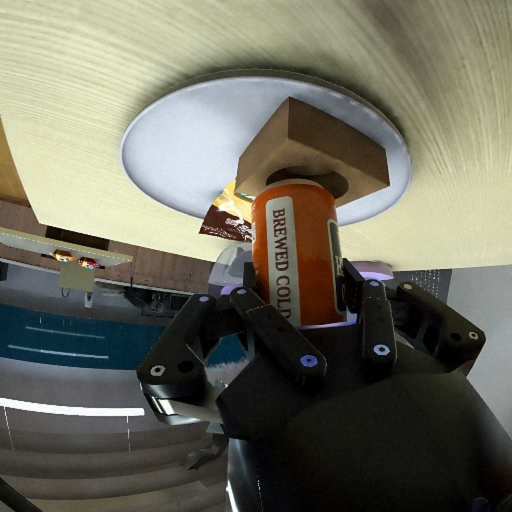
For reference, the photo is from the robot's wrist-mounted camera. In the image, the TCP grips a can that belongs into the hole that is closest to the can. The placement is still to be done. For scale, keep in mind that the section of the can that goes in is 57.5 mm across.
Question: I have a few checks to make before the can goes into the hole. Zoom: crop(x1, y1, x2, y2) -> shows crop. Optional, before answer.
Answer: crop(100, 90, 390, 380)
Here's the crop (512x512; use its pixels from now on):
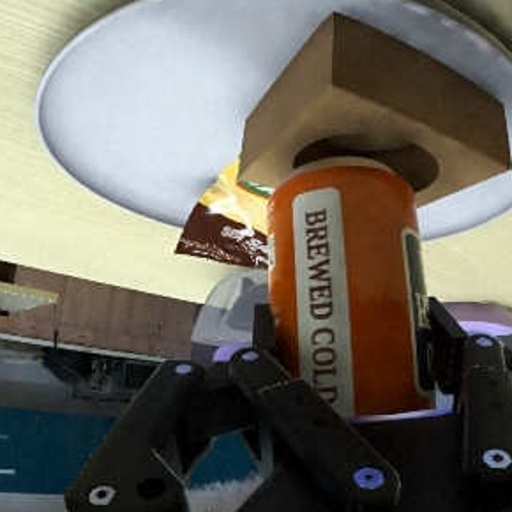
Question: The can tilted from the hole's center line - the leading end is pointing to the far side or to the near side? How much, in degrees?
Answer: Far side, 3°
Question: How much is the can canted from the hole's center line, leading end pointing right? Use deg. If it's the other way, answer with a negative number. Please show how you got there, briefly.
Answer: Leading end at x=338, y=185
50 mm back along its center line: x=349, y=309
If it were straight, that would be at x=331, y=310
The difference has a component of 18.0 px right
At about 2.73 px/mm, that's 18.0 / 2.73 = 6.6 mm
Its back end leans asin(6.6 / 50) = 8° that way, so its leading end points left
Answer: -8
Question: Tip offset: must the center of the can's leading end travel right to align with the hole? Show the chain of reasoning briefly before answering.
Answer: Leading end at x=338, y=185, hole at x=366, y=171
Gap along the axis ≈ 6.2 mm
Pushed straight in, it lands at x=339, y=171
Its miss has a component of 26.4 px left
Scale that way ≈ 2.5 px/mm
Offset = 26.4 / 2.5 = 10.6 mm
Answer: Yes
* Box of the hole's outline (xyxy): [292, 133, 439, 199]
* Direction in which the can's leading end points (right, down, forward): [-0.03, -0.97, 0.24]
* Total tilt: 8°
